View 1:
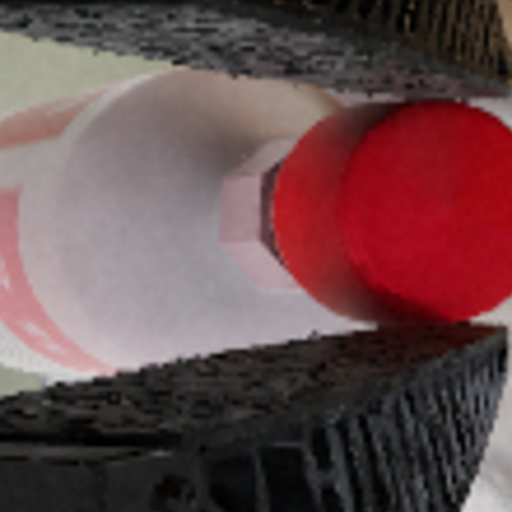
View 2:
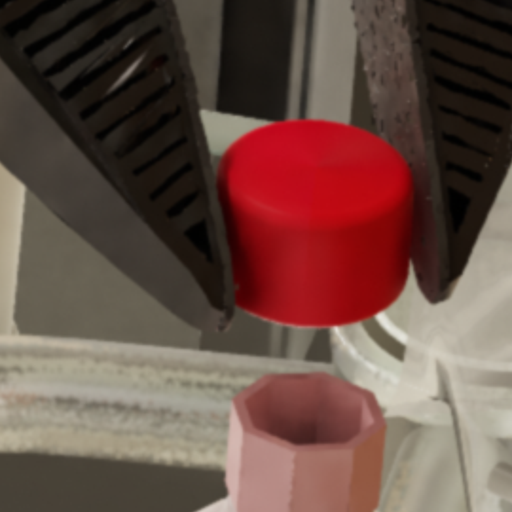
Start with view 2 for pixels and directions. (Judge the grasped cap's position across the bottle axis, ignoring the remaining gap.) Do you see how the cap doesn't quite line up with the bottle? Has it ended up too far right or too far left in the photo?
It's ended up too far left.
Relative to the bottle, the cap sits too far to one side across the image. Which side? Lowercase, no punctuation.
left
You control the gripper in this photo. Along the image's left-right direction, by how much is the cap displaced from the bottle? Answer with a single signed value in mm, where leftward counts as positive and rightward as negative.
+1.7 mm
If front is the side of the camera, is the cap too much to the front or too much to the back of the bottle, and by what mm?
Too much to the back, 2.8 mm.
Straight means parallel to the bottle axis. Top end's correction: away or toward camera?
away
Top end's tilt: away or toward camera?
toward
